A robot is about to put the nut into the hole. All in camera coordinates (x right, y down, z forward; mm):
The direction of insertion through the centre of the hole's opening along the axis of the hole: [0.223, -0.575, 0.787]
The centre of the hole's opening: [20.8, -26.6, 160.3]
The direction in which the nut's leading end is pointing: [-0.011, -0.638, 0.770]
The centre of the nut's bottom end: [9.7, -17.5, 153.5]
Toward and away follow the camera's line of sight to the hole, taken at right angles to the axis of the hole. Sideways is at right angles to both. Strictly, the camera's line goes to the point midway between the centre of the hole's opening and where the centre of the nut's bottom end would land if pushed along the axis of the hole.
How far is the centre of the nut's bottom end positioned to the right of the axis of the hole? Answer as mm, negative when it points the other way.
-8
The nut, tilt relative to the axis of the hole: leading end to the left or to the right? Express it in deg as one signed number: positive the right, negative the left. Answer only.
-13.9
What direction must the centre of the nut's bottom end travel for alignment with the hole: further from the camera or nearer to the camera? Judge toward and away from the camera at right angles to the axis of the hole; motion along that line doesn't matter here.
nearer
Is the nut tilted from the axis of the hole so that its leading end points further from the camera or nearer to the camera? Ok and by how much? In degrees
nearer, 0.6 degrees
